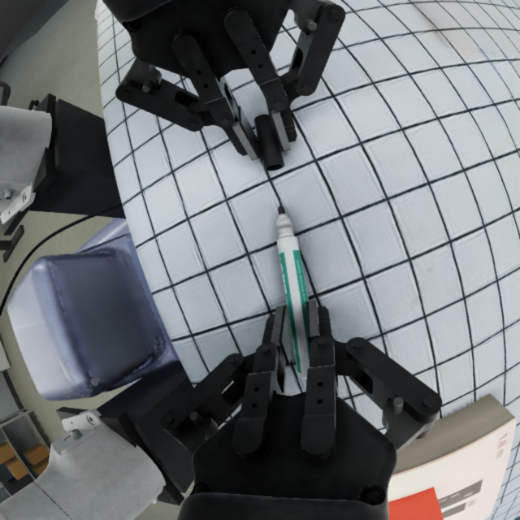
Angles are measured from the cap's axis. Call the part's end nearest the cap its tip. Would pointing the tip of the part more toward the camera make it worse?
No
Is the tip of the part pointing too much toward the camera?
No
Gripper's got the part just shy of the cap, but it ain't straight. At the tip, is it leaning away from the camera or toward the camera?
Away
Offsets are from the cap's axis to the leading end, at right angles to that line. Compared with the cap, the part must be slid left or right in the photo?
Right
